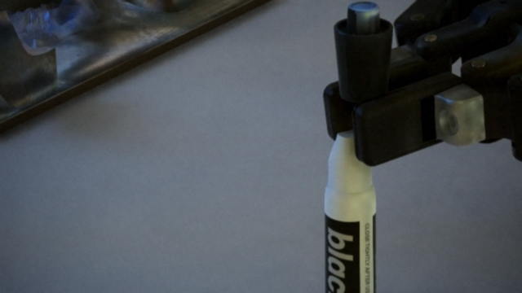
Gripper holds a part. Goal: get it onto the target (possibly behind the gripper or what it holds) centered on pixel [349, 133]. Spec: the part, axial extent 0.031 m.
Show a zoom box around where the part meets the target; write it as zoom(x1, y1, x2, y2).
zoom(280, 0, 490, 210)
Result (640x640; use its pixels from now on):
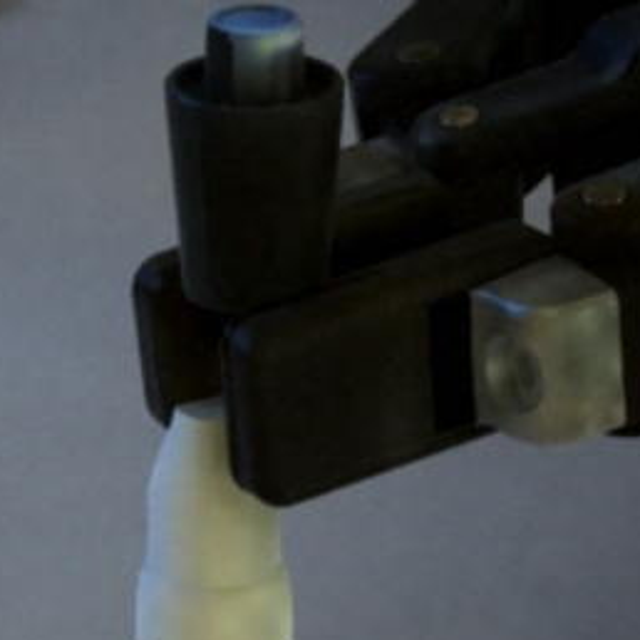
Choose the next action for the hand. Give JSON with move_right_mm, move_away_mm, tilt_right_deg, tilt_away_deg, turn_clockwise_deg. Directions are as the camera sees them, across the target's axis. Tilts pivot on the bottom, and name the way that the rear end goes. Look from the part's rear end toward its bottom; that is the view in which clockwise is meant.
{"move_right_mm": -4.5, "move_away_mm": 3.5, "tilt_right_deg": 0, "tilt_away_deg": 0, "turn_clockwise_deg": 0}
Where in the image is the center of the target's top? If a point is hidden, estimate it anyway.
x=213, y=405
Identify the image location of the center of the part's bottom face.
x=254, y=289
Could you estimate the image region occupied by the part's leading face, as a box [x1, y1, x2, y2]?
[182, 262, 327, 316]
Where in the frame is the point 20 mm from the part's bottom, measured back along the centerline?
x=254, y=112
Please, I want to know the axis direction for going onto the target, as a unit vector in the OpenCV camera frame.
[0.03, 0.91, 0.40]
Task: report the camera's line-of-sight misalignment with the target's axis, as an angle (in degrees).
67
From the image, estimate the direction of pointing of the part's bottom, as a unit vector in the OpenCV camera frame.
[0.03, 0.92, 0.40]
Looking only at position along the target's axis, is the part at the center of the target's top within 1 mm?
No
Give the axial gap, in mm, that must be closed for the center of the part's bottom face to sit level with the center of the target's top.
15.0 mm
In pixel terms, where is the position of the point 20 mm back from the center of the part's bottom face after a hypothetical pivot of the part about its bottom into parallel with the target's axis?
x=254, y=113
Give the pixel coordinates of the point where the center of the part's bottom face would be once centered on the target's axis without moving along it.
x=212, y=277
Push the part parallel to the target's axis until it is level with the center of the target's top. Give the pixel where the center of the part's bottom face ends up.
x=255, y=418
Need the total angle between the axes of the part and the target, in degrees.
0
